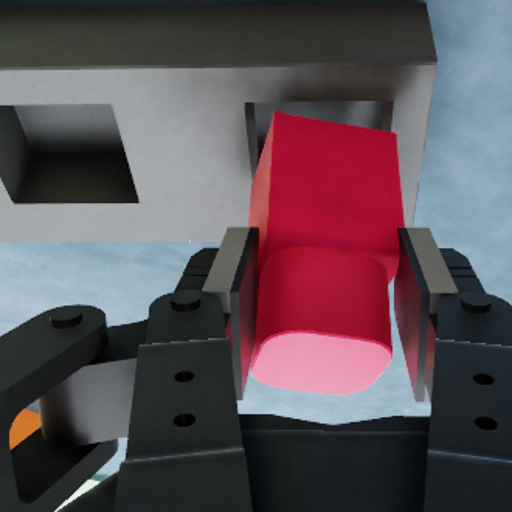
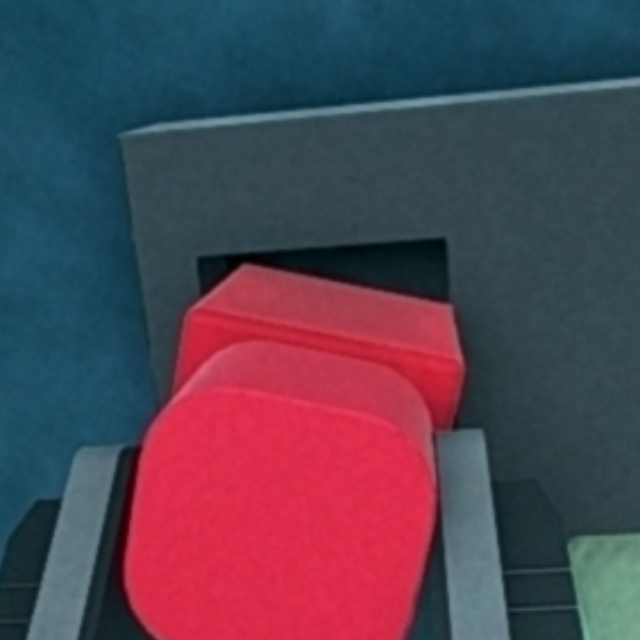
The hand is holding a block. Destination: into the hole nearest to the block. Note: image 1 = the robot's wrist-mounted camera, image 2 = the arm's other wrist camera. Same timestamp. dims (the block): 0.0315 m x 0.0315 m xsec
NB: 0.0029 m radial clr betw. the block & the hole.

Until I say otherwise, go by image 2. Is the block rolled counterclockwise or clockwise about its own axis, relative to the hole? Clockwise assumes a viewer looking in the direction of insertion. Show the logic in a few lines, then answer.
Across its leading end, its midline runs from (223, 364) to (430, 407)
Matched to the hole, that would run from (222, 392) to (432, 379)
So it's rolled about 15° clockwise
Answer: Clockwise
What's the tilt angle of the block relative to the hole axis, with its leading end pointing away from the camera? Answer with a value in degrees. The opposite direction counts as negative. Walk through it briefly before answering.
If it were straight, the block would be seen about 19° from end-on
It's seen about 15° from end-on
Its back end leans 19 - 15 = 4° towards the camera, so its leading end points away from the camera
Answer: 4
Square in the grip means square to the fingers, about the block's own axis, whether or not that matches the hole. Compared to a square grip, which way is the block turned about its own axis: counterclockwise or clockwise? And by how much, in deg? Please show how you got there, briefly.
Across its leading end, its midline runs from (223, 364) to (430, 407)
Square in the fingers, that would run from (222, 391) to (432, 379)
So it's rolled about 15° clockwise
Answer: Clockwise, 15 degrees
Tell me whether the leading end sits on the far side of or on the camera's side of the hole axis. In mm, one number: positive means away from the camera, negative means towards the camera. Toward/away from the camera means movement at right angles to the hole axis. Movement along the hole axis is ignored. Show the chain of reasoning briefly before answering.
Image 2: leading end at (326, 385), hole at (330, 368)
Image 1: leading end at (320, 162), hole at (318, 155)
Let g be the gap along the axis, d the offset away from image 2's camera, and s the offset to the right in image 2
s ≈ 0.1 mm
In image 2 it looks 2.7 mm out along the axis: 0.31 g + 0.95 d = 2.7
In image 1 it looks 1.7 mm out along the axis: 0.7 g - 0.67 d - 0.25 s = 1.7
Solving: g = 4.0 mm, d = 1.6 mm
Answer: 1.6
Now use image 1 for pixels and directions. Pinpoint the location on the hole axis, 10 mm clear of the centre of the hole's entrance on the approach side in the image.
(319, 182)
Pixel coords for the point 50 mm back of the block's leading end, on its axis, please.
(320, 332)
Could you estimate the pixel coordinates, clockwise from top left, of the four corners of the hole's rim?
(243, 102), (394, 100), (384, 201), (254, 202)
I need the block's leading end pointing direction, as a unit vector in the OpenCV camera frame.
[0.02, -0.78, 0.62]
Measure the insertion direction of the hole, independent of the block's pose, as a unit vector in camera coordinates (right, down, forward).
[0.02, -0.74, 0.67]
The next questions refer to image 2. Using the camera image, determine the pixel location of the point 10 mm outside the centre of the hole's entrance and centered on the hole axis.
(324, 388)
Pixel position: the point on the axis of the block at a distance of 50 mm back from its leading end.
(285, 511)
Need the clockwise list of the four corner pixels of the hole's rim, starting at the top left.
(195, 256), (447, 237), (460, 475), (224, 486)
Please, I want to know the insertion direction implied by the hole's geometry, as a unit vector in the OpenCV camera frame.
[0.12, -0.29, 0.95]
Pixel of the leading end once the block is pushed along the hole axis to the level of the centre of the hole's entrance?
(328, 377)
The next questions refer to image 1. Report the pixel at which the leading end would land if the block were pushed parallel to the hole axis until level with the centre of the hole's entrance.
(320, 151)
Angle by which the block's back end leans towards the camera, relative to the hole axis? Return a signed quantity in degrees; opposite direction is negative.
-4
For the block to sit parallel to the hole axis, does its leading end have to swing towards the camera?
No
